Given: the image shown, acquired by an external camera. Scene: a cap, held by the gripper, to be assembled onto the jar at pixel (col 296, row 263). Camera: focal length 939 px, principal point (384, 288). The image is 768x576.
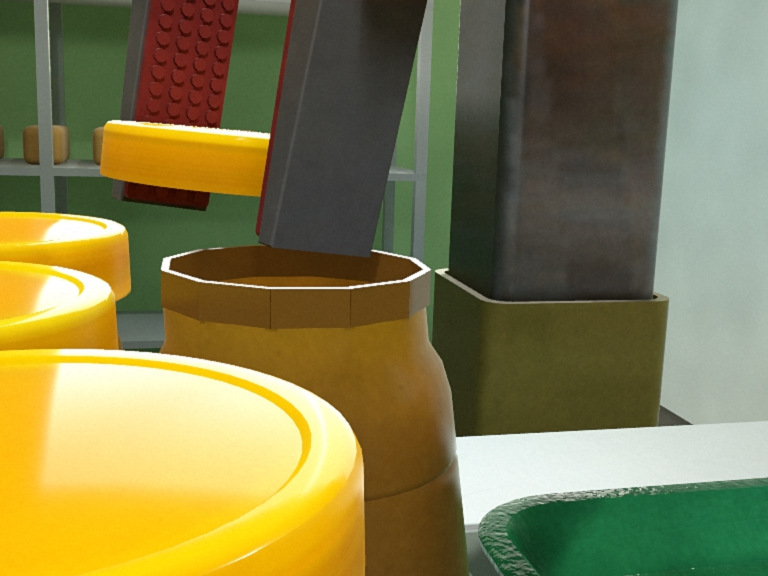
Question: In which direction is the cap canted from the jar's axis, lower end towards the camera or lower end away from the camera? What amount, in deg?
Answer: 1° towards
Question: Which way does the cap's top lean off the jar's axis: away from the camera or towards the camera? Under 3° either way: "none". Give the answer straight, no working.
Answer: none
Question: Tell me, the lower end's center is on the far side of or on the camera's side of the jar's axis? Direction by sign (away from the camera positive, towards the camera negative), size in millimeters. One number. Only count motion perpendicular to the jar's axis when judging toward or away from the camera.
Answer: 25.4
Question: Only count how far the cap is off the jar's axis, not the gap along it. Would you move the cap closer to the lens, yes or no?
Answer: Yes
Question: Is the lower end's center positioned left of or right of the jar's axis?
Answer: left
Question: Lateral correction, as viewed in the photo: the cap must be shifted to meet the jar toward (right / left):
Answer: Right
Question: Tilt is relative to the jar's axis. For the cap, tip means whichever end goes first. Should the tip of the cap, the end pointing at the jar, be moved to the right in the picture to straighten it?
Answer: Yes
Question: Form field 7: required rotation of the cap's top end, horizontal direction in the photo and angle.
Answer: Left, 4°
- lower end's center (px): (241, 184)
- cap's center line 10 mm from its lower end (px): (244, 137)
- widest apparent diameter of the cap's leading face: 277 px
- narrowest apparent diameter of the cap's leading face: 19 px
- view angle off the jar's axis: 81°
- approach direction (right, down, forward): [-0.03, 0.98, 0.19]
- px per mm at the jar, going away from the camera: 0.9
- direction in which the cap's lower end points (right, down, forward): [-0.10, 0.98, 0.16]
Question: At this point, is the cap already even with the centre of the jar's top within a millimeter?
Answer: no
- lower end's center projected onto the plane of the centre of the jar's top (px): (241, 244)
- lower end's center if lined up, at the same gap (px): (297, 196)
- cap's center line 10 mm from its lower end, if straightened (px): (241, 137)
